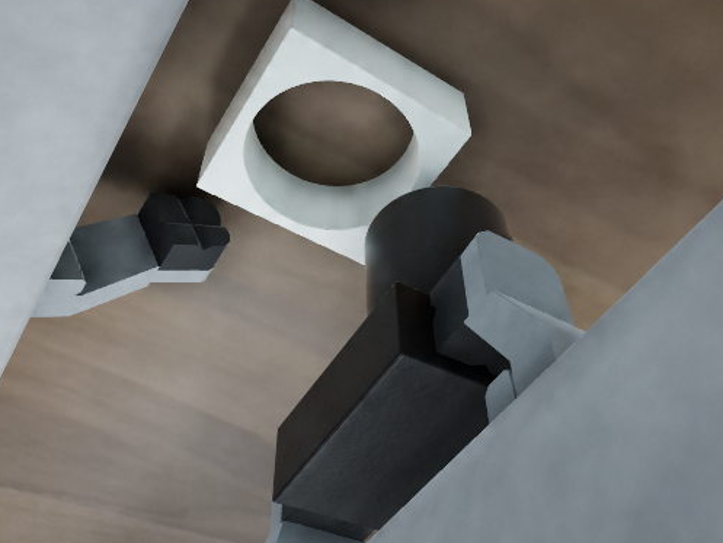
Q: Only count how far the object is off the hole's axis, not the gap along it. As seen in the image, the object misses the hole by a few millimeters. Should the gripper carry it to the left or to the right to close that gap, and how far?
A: To the left, 24.1 mm
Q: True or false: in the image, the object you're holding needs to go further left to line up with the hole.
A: True
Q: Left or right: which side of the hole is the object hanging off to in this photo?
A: right
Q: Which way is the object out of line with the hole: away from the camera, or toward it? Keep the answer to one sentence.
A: It is out of line away from the camera.
